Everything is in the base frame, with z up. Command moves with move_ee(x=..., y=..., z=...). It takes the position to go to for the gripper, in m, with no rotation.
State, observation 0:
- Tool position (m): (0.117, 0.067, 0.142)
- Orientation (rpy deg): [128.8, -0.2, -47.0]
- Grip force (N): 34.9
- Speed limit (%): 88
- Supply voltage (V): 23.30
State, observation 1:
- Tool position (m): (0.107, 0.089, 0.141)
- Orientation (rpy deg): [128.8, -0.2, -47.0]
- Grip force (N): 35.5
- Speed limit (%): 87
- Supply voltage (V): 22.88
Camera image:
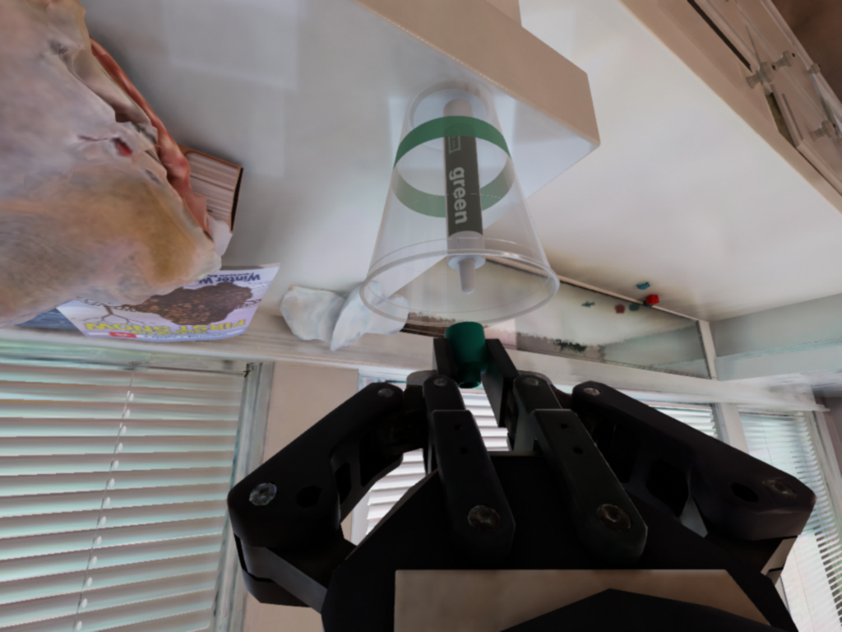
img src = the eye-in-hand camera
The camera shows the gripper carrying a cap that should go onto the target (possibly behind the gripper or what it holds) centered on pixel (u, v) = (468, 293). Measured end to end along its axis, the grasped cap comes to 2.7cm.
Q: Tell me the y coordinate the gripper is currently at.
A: 0.089 m
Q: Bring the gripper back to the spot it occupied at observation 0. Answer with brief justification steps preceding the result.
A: Now at (0.107, 0.089, 0.141)
Move by (0.010, -0.022, 0.001)
x: 0.107 + 0.010 = 0.117
y: 0.089 - 0.022 = 0.067
z: 0.141 + 0.001 = 0.142
Final answer: move_ee(x=0.117, y=0.067, z=0.142)
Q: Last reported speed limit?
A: 87%
